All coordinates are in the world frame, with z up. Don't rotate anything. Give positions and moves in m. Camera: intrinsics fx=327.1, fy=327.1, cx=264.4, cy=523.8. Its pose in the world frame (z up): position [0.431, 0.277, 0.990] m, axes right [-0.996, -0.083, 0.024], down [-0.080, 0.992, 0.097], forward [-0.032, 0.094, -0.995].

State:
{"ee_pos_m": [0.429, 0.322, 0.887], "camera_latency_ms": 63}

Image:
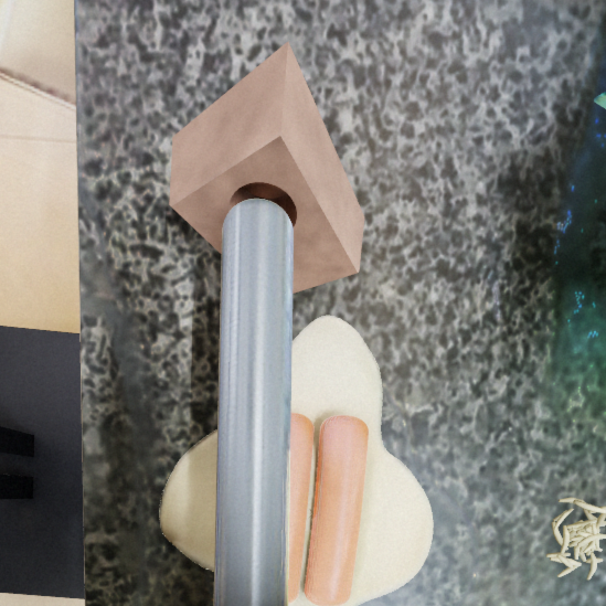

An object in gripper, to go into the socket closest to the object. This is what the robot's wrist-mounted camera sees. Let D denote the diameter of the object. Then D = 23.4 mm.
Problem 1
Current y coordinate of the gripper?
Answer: 0.322 m
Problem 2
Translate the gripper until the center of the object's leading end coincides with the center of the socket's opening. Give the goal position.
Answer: [0.429, 0.304, 0.872]
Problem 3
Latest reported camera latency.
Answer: 63 ms
